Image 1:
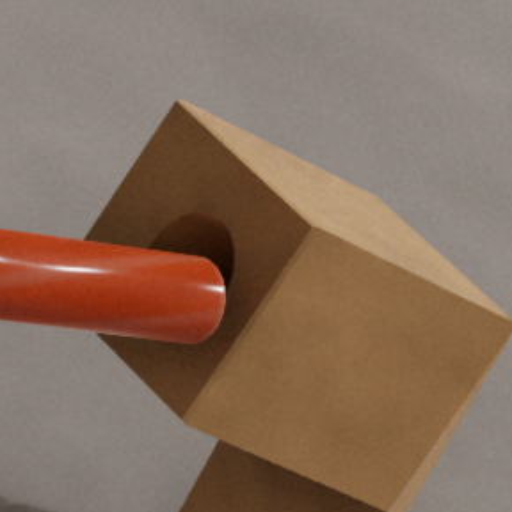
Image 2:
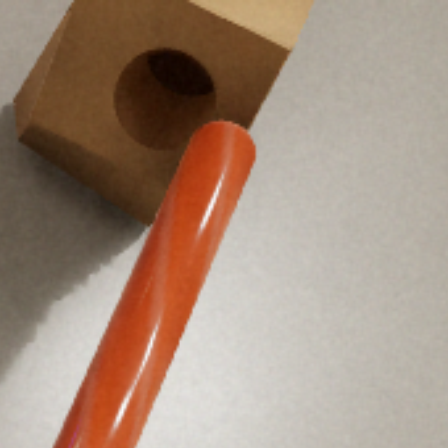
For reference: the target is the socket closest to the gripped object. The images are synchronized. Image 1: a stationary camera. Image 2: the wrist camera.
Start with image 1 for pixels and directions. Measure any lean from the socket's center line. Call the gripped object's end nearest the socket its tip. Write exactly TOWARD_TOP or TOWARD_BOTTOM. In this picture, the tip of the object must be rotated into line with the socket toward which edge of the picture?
TOWARD_BOTTOM

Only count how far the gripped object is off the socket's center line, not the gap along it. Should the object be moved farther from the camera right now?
Yes

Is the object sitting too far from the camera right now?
No

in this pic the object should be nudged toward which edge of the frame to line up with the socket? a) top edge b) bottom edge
a

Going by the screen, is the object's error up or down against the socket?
The error is down on the screen.
